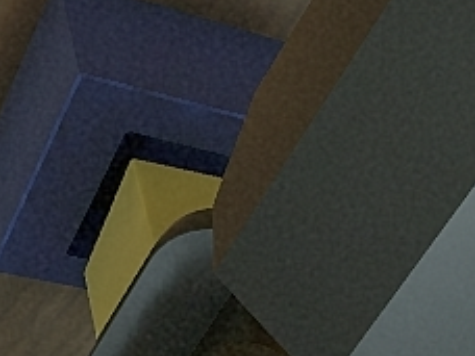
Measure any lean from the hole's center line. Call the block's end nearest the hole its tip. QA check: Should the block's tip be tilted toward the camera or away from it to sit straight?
The tip should be tilted 4° toward the camera.

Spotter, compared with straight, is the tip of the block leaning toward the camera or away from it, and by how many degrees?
Away from the camera, 4°

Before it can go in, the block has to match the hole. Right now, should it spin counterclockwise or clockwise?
clockwise
